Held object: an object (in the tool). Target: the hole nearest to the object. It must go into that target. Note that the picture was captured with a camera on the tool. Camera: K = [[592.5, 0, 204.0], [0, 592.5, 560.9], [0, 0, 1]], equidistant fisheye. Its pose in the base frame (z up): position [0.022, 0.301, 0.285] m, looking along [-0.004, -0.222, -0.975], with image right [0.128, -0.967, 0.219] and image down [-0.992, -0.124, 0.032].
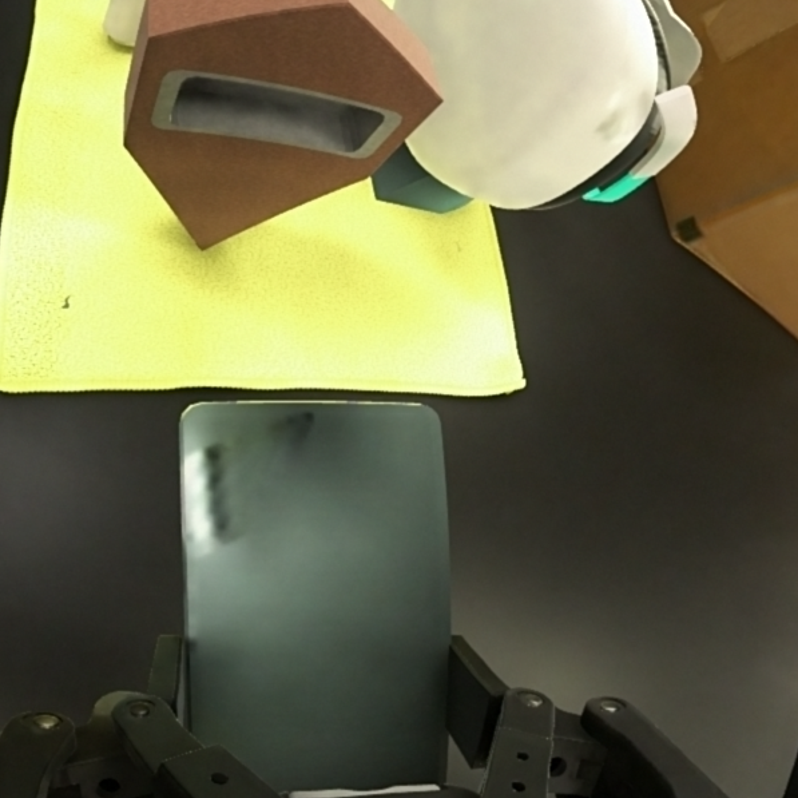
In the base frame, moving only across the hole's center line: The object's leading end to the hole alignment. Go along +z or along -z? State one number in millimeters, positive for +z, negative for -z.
-11.6
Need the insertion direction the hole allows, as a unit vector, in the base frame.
[0.98, 0.18, 0.00]
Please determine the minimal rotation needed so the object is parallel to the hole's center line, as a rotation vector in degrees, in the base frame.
[1, -3, 2]
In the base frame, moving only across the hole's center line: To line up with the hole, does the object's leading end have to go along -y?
yes
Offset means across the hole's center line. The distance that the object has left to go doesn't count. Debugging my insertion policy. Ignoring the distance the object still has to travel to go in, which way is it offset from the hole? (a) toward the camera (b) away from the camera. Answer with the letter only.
a
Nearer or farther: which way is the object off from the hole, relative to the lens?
Nearer
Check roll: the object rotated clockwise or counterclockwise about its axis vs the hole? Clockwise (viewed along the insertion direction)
counterclockwise
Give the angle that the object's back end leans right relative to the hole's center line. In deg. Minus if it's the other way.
-0.1
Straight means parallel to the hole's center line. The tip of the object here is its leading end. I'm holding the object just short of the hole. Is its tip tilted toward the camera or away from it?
Away from the camera.
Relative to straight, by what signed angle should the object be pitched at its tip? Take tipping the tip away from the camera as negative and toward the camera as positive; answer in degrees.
+3.9°
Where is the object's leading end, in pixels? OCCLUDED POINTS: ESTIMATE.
[308, 410]
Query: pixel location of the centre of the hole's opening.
[278, 115]
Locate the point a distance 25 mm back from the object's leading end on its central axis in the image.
[313, 497]
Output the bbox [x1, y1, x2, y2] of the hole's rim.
[167, 74, 389, 154]
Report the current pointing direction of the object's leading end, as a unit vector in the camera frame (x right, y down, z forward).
[-0.03, -1.00, 0.02]
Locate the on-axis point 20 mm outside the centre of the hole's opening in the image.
[284, 156]
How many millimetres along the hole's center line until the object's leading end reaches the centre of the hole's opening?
116.8 mm
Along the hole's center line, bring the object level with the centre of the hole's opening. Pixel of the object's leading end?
[275, 94]
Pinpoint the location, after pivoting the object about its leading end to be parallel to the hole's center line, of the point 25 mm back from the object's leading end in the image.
[313, 497]
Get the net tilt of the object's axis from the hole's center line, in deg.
3.9
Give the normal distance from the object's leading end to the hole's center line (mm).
12.7
